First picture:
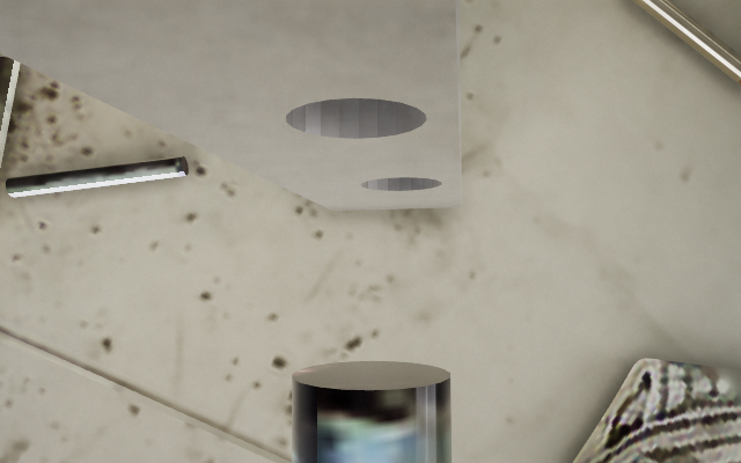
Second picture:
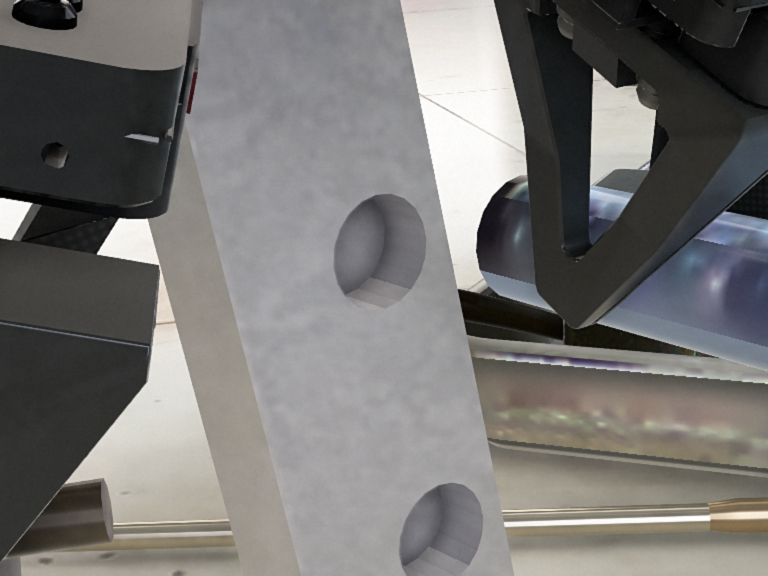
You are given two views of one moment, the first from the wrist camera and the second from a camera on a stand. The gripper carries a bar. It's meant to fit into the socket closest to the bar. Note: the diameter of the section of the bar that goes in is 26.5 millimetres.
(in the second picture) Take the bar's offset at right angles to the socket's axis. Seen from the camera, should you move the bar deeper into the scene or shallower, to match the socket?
Deeper

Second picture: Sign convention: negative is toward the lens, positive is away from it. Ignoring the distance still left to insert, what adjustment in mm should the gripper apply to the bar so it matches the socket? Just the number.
2.2

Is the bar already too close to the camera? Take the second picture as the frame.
Yes

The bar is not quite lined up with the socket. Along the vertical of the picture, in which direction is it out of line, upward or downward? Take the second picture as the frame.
Upward

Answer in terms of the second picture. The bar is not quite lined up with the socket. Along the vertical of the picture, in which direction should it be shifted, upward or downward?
Downward
